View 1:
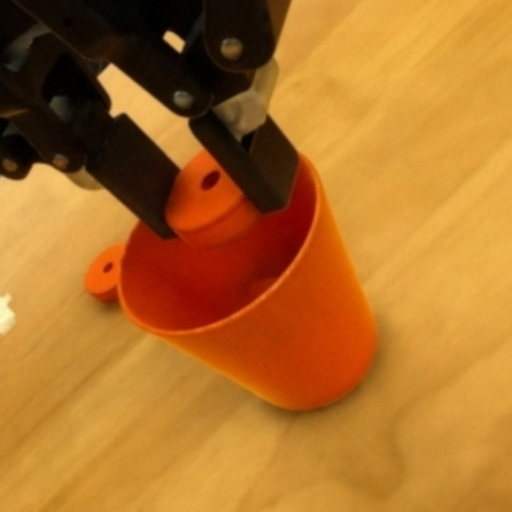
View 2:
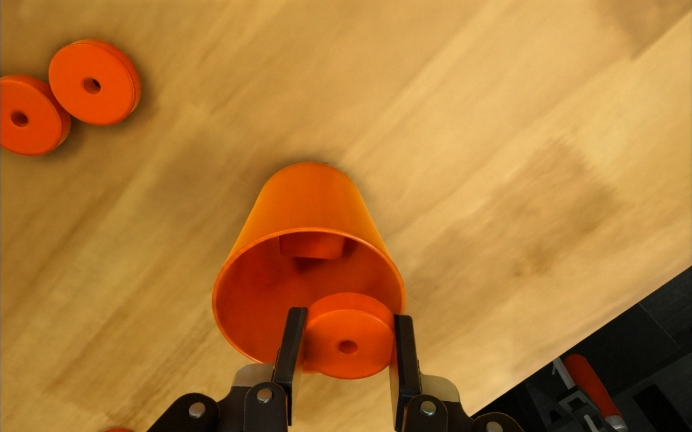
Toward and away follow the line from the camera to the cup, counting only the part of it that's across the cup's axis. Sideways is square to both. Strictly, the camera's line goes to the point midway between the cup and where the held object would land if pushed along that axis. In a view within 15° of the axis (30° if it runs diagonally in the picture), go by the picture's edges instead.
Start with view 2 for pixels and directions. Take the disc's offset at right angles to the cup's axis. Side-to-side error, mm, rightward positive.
15 mm
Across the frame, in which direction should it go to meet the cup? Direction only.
left
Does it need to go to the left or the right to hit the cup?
left
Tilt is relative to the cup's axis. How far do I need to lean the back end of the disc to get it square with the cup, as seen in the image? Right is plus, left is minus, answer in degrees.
6°
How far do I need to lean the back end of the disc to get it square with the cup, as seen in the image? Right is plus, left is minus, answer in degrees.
6°
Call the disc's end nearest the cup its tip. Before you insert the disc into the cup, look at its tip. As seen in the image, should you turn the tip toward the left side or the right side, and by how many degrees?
The left side, 6 degrees
